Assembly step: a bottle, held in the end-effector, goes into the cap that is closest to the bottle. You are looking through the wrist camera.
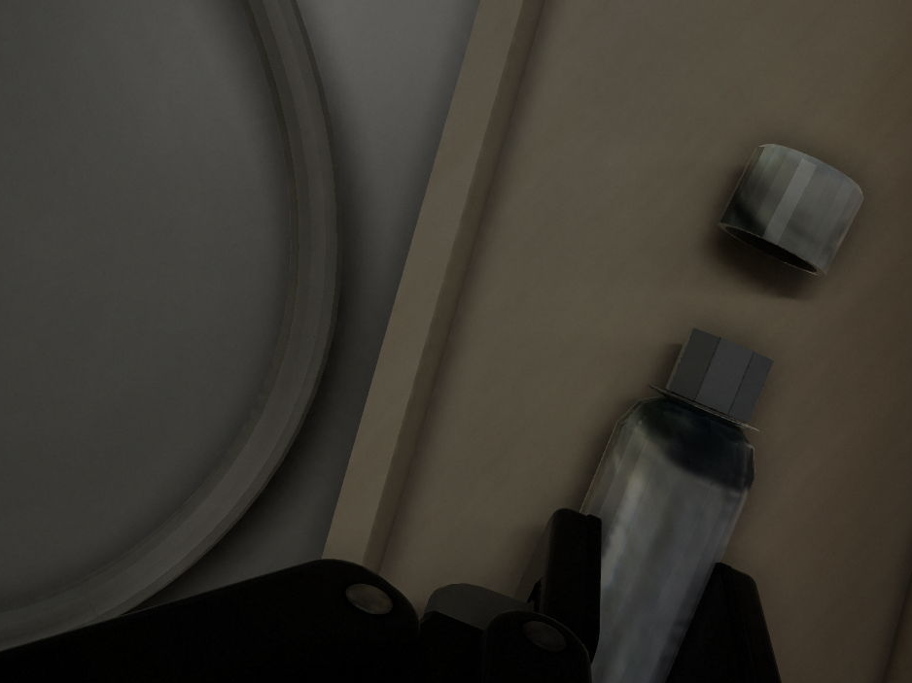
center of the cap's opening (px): (771, 249)
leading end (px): (731, 344)
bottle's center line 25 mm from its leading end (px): (666, 501)
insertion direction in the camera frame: [0.45, -0.89, -0.02]
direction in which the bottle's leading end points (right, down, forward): [0.38, -0.92, -0.01]
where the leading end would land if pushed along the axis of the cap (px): (778, 251)
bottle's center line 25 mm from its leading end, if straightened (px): (654, 496)
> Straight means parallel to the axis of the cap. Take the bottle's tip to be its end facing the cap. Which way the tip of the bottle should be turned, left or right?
It should be turned to the right.
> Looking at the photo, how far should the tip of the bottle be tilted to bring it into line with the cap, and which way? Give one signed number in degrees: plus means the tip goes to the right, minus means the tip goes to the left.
4.2°
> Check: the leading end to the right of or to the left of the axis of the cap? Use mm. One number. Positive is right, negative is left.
1
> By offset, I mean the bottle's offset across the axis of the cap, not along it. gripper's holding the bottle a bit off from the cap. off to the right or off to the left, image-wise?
to the right
